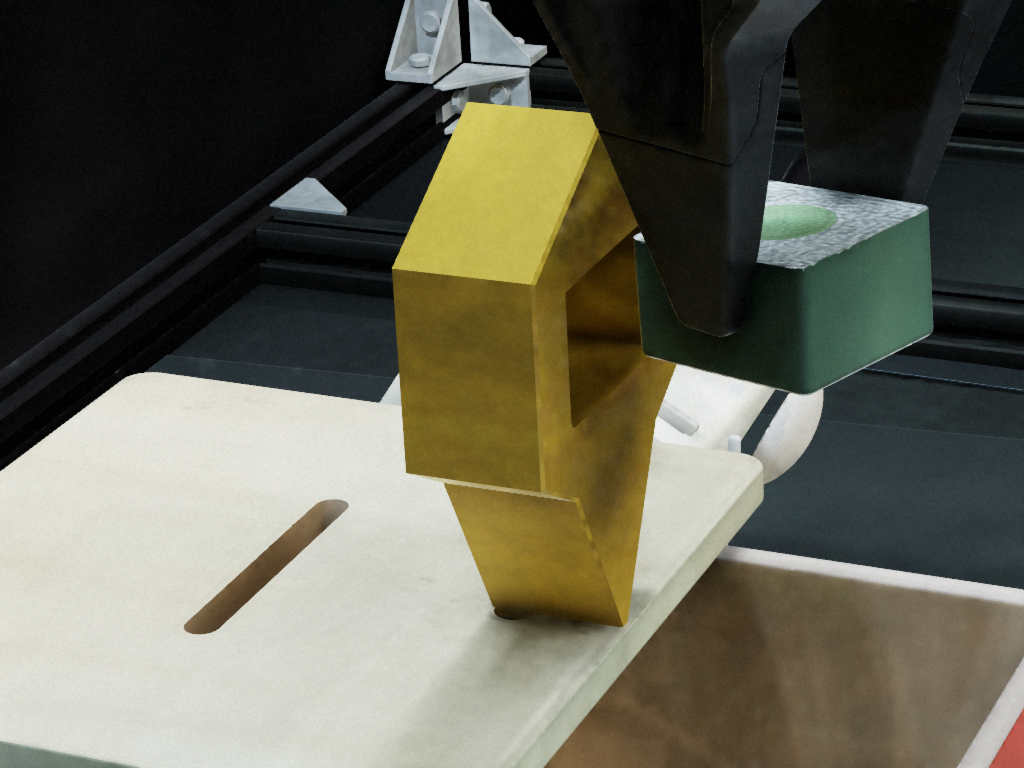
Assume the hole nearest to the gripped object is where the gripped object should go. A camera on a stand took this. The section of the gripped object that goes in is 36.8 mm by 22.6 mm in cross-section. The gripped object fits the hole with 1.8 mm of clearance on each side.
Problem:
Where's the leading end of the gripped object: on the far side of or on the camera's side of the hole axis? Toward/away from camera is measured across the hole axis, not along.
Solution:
Camera's side
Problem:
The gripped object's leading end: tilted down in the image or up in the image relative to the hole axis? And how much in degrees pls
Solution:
Up, 4 deg
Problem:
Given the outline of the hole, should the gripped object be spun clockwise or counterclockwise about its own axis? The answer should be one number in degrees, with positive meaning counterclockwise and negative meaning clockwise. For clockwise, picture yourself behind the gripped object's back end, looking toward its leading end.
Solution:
1
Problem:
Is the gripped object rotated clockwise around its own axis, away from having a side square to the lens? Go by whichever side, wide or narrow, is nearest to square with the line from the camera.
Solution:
No
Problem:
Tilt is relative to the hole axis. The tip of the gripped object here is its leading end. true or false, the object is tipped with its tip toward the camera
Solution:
false
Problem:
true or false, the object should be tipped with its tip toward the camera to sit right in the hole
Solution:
true
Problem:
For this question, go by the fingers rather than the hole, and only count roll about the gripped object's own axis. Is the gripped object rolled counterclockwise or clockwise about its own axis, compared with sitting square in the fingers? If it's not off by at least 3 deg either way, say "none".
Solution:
Counterclockwise
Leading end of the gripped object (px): [700, 266]
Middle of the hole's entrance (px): [613, 319]
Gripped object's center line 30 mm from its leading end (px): [838, 294]
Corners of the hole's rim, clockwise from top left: [565, 290], [653, 211], [657, 346], [571, 432]
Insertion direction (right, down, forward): [-0.91, -0.12, 0.39]
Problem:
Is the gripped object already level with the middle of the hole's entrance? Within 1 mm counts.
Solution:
No
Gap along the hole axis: 15.9 mm
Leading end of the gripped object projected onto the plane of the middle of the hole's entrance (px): [615, 257]
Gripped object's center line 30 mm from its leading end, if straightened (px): [865, 285]
